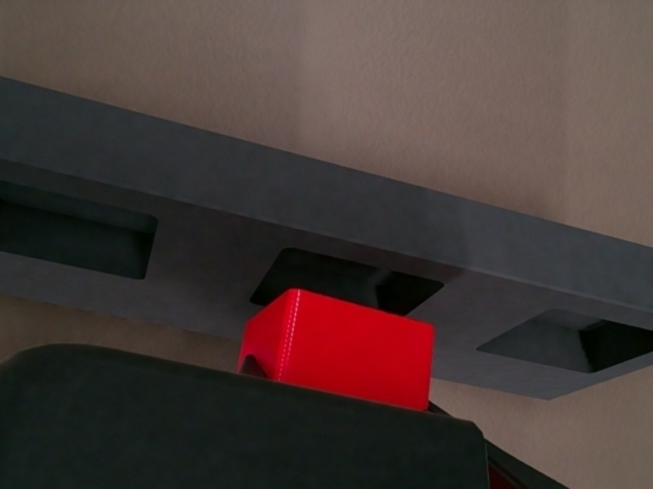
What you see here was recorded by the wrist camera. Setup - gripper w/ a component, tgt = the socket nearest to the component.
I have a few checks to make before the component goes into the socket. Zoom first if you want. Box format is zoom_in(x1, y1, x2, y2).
zoom_in(140, 119, 510, 489)
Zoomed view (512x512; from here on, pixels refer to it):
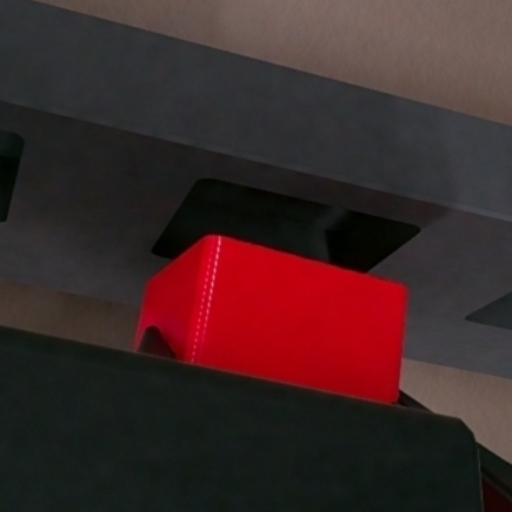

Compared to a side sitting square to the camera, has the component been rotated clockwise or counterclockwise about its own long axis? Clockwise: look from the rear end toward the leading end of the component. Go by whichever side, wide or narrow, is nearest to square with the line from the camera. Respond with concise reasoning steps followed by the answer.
Across its leading end, its midline runs from (173, 259) to (361, 307)
Square to the camera, that would run from (168, 269) to (373, 299)
So it's rolled about 21° clockwise
Answer: Clockwise

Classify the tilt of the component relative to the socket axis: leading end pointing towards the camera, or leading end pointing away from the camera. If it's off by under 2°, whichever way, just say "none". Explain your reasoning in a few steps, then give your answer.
Leading end at (270, 284)
10 mm back along its center line: (261, 351)
If it were straight, that would be at (263, 350)
The difference has a component of 0.9 px away from the camera
At about 1.92 px/mm, that's 0.9 / 1.92 = 0.5 mm
Its rear end leans asin(0.5 / 10) = 3° that way, so its leading end points towards the camera
Answer: Towards

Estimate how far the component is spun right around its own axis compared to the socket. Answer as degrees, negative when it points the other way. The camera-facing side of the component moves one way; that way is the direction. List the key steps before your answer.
Across its leading end, its midline runs from (173, 259) to (361, 307)
Matched to the socket, that would run from (171, 261) to (365, 306)
So it's rolled about 5° right
Answer: 5
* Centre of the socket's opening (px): (277, 241)
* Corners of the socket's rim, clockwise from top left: (199, 175), (426, 227), (338, 293), (148, 254)
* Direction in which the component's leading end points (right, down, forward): [0.14, -0.91, 0.39]
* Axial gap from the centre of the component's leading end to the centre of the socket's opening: 6.8 mm
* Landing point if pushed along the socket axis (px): (275, 241)
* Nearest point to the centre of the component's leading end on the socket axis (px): (273, 284)
